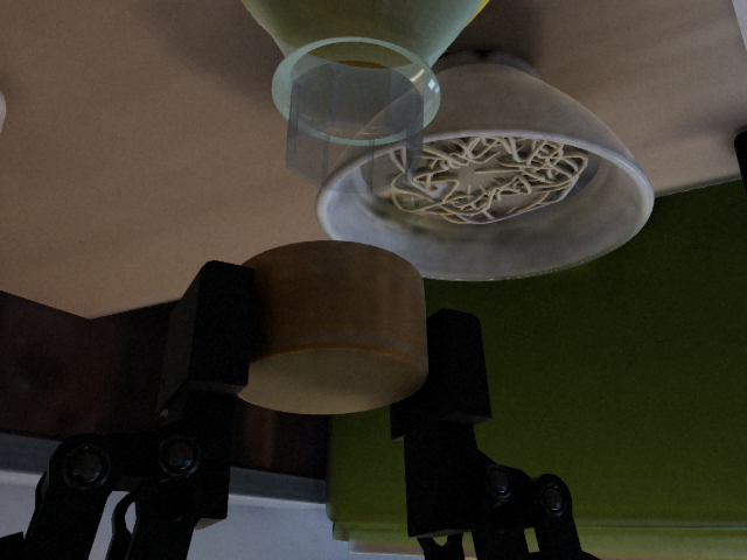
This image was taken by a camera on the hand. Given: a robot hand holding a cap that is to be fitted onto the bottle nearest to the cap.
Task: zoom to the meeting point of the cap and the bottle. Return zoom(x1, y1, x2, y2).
zoom(90, 60, 530, 500)
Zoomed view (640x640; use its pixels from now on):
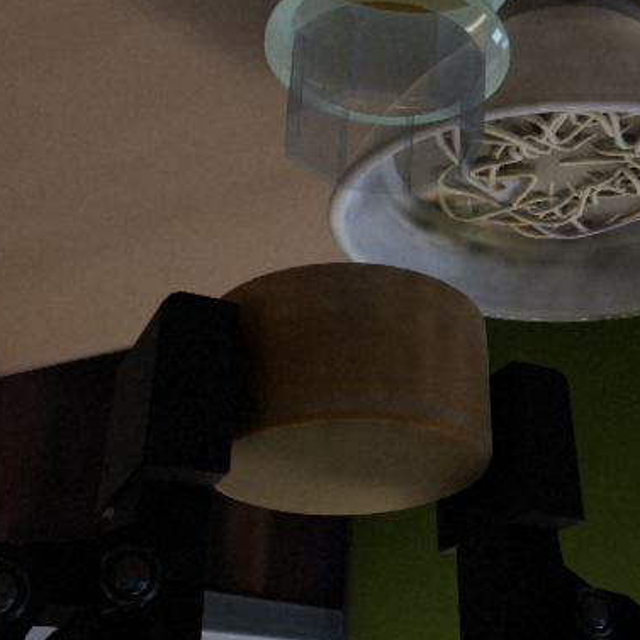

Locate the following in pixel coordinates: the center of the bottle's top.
x=381, y=147

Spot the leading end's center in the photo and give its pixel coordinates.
x=343, y=335

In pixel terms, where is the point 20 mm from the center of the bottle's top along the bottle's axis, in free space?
x=372, y=293

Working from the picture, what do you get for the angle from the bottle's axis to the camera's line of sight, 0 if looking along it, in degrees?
59 deg

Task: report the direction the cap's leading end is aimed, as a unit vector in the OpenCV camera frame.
[-0.05, -0.88, 0.48]

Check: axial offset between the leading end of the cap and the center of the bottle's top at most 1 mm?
no

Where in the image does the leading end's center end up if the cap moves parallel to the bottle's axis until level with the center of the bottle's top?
x=359, y=124

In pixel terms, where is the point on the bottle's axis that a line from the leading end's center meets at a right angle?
x=368, y=351

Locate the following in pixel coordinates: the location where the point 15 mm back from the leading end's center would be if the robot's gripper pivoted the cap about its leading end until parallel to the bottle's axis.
x=334, y=467

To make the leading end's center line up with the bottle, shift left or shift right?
right

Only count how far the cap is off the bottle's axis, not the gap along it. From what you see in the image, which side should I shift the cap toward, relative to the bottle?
The right

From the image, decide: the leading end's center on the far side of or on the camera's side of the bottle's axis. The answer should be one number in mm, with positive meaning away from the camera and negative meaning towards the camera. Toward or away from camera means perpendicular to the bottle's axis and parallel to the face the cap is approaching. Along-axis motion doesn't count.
-5.1

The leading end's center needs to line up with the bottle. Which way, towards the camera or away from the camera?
away

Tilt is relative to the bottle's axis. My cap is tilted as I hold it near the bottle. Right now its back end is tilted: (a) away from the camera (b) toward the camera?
b

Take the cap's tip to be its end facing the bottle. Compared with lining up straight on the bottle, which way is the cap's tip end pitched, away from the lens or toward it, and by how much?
Away from the lens, 8°

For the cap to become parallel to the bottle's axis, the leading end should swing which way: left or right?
right

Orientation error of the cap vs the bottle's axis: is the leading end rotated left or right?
left

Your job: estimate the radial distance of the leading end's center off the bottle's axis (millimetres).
5.9 mm
